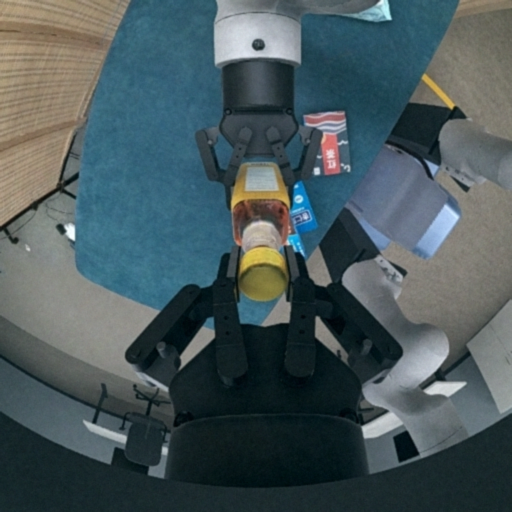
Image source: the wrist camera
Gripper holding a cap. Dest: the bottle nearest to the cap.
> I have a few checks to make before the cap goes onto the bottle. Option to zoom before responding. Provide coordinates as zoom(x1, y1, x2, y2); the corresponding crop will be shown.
zoom(220, 200, 320, 300)
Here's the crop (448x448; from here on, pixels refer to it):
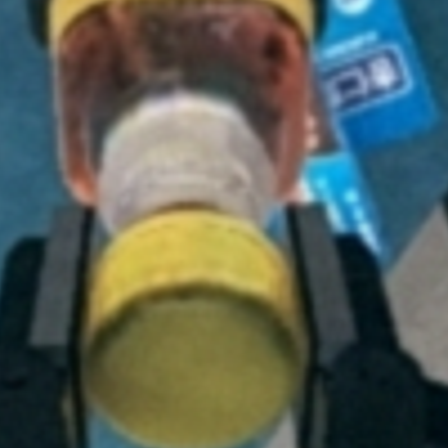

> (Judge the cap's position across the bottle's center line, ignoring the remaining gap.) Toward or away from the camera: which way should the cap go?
Away from the camera

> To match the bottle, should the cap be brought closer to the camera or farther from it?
Farther

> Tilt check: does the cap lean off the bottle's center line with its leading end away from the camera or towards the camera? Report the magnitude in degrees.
1 deg towards

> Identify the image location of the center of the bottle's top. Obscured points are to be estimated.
[189, 254]

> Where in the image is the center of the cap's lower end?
[190, 291]

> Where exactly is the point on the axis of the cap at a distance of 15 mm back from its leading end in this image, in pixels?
[192, 354]

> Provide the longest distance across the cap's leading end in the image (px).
199

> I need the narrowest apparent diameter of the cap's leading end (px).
159

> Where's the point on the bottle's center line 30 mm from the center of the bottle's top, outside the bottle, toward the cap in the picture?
[192, 367]

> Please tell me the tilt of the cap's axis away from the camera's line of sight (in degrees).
37

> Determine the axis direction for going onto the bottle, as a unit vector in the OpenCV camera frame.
[0.00, -0.57, 0.83]

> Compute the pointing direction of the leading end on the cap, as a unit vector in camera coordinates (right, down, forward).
[0.00, -0.57, 0.82]

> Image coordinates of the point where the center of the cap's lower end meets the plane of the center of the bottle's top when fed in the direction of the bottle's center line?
[188, 221]
